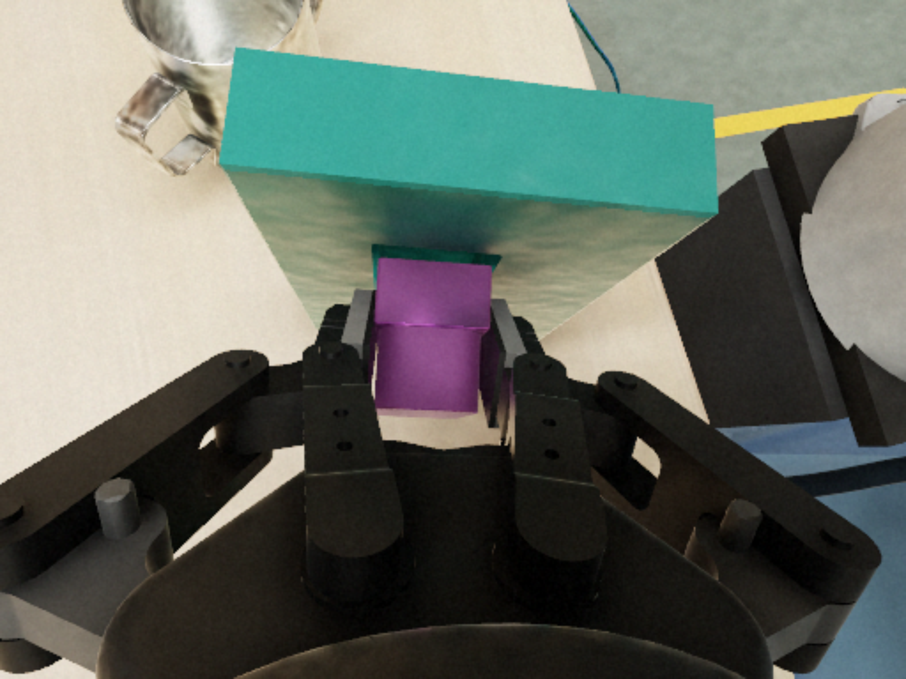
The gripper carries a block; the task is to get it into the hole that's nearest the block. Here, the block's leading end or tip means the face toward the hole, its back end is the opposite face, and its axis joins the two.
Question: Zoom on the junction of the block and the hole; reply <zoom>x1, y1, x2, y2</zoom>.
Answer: <zoom>310, 190, 570, 450</zoom>
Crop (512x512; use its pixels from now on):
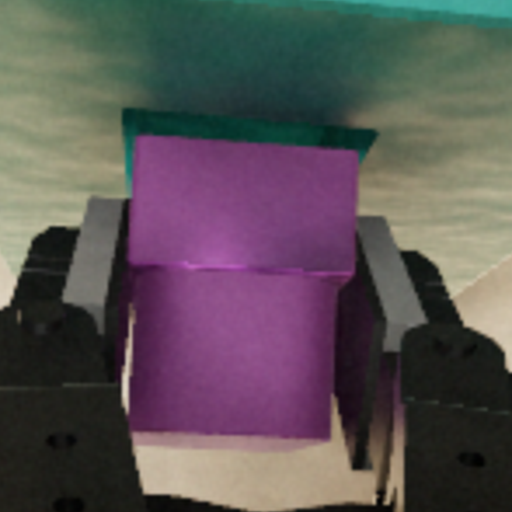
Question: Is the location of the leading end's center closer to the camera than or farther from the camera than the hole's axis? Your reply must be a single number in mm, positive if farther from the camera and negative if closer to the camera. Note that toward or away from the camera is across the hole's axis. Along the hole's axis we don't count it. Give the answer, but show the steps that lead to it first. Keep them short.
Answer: Leading end at [232, 200], hole at [234, 189]
Gap along the axis ≈ 2.7 mm
Pushed straight in, it lands at [233, 184]
Its miss has a component of 4.9 px closer to the camera
Scale that way ≈ 1.76 px/mm
Offset = 4.9 / 1.76 = 2.8 mm
Answer: -2.8
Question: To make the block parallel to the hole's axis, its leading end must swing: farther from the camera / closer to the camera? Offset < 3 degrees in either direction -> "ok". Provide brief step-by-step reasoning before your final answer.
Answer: If it were straight, the block would be seen about 74° from end-on
It's seen about 75° from end-on
Its back end leans 75 - 74 = 1° farther from the camera, so its leading end points closer to the camera
Answer: ok
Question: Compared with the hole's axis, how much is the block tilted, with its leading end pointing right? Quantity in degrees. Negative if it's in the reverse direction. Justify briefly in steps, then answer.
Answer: Leading end at [232, 200]
30 mm back along its center line: [223, 384]
If it were straight, that would be at [221, 384]
The difference has a component of 2.3 px right
At about 6.37 px/mm, that's 2.3 / 6.37 = 0.4 mm
Its back end leans asin(0.4 / 30) = 1° that way, so its leading end points left
Answer: -1
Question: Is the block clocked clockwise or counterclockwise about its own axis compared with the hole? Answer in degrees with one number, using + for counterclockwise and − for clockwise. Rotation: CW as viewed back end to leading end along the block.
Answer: 0
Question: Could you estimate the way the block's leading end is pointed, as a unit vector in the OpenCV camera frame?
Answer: [0.04, -0.98, 0.17]
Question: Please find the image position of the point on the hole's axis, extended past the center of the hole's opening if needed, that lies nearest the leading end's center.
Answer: [233, 205]
